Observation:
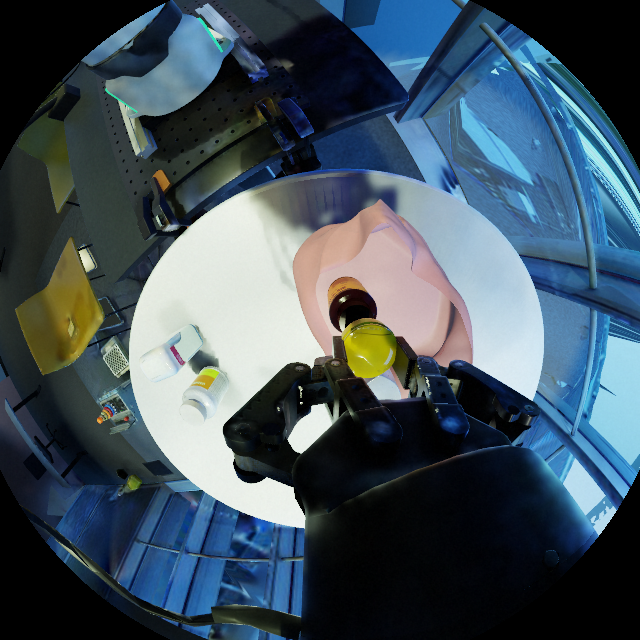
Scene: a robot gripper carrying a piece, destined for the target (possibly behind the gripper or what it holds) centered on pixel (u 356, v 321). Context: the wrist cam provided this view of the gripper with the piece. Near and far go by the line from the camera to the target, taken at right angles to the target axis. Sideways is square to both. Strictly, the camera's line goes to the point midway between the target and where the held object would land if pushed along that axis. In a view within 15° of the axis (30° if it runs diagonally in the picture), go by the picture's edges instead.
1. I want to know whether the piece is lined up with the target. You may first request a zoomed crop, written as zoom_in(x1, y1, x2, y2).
zoom_in(300, 290, 400, 390)
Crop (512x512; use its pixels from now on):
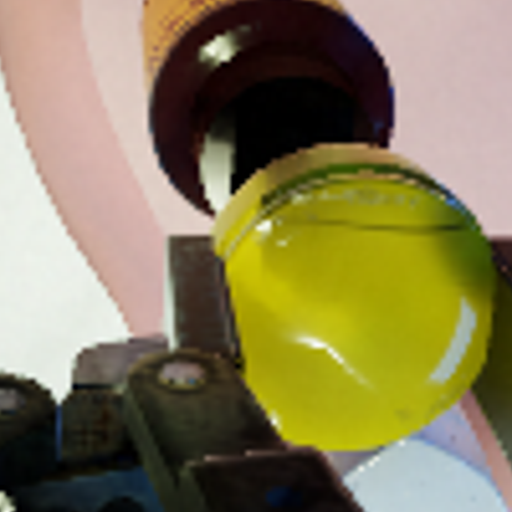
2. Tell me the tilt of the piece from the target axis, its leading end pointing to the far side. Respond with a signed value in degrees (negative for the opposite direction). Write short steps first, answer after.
If it were straight, the piece would be seen about 27° from end-on
It's seen about 24° from end-on
Its tail end leans 27 - 24 = 3° to the near side, so its leading end points to the far side
Final answer: 3
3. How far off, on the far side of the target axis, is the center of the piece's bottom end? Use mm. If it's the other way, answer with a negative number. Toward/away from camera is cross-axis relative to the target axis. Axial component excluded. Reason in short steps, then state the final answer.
Leading end at x=337, y=282, target at x=291, y=162
Gap along the axis ≈ 47.6 mm
Pushed straight on, it lands at x=292, y=165
Its miss has a component of 3.3 px to the far side
Scale that way ≈ 5.3 px/mm
Offset = 3.3 / 5.3 = 0.6 mm
Final answer: 0.6
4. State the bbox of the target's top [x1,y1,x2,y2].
[202, 75, 379, 245]
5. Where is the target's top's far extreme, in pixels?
x=321, y=239
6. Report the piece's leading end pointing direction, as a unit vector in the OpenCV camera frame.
[-0.01, -0.27, 0.96]
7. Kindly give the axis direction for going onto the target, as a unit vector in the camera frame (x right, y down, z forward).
[0.01, -0.34, 0.94]
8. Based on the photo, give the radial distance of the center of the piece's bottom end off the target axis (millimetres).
0.6
